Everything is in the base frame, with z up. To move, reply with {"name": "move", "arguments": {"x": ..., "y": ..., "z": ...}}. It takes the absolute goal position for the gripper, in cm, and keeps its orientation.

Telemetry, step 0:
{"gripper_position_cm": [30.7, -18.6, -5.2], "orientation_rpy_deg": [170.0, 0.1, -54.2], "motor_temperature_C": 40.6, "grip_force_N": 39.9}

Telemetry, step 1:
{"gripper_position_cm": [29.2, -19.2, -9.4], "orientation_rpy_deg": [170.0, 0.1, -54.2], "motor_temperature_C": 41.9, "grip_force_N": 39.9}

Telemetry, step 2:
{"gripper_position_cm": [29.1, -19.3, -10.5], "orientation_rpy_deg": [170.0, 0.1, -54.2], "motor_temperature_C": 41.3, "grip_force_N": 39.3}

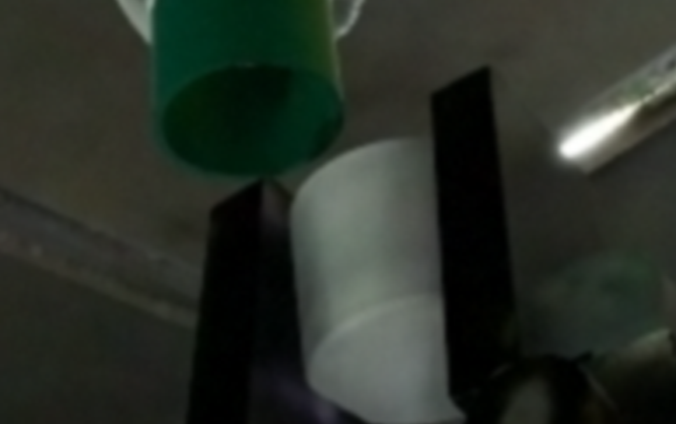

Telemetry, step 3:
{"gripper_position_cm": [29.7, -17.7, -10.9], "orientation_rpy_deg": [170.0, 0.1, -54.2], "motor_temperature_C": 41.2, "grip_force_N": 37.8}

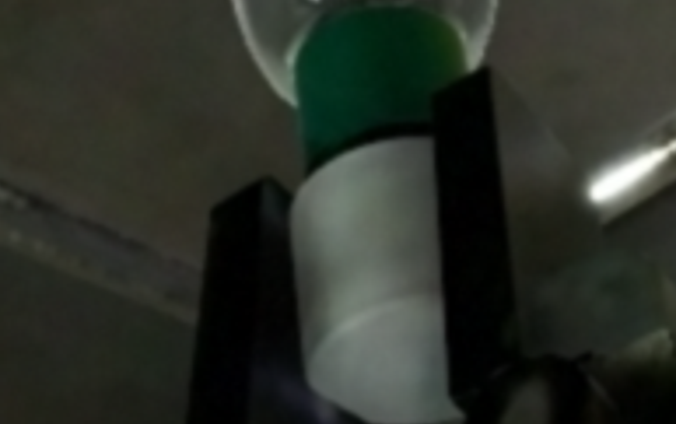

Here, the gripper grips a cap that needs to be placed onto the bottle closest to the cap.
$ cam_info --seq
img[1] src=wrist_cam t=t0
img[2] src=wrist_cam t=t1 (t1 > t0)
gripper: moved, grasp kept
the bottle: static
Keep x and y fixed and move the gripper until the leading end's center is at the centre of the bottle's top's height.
{"name": "move", "arguments": {"x": 29.7, "y": -17.7, "z": -11.6}}
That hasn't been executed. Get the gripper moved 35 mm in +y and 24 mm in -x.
{"name": "move", "arguments": {"x": 27.3, "y": -14.2, "z": -10.9}}
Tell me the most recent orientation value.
[170.0, 0.1, -54.2]
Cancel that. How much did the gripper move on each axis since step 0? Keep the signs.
[-1.0, 0.9, -5.7]
